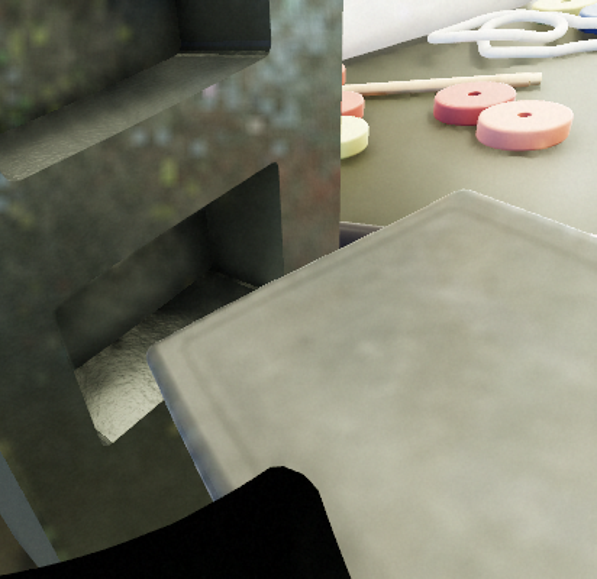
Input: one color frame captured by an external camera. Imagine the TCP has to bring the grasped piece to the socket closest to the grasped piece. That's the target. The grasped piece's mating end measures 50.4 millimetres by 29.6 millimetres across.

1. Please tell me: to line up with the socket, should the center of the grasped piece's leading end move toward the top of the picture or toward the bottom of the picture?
down

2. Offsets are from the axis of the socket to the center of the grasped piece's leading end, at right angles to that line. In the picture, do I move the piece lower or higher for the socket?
Move it lower in the picture.

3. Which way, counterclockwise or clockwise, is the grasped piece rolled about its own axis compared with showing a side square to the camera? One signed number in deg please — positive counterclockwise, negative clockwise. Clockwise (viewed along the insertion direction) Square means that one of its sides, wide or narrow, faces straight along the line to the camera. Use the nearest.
-24

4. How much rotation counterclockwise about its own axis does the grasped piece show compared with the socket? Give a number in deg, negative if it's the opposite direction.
8

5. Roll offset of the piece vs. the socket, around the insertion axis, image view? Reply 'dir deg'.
ccw 8

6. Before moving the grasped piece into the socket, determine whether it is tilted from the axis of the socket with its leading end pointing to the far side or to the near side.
far side

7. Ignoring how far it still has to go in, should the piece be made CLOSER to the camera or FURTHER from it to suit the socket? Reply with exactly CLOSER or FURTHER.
CLOSER

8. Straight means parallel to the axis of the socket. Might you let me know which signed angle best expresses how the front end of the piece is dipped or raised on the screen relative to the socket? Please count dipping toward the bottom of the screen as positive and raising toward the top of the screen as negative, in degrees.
-17°

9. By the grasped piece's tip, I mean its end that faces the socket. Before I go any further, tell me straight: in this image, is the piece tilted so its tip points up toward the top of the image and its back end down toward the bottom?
Yes

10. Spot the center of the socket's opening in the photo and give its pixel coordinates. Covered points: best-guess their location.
(193, 300)

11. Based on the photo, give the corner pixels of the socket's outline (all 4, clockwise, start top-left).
(49, 307), (278, 157), (285, 294), (103, 452)

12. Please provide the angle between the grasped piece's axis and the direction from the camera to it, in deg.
50°

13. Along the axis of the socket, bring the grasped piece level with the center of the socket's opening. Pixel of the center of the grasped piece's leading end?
(204, 288)
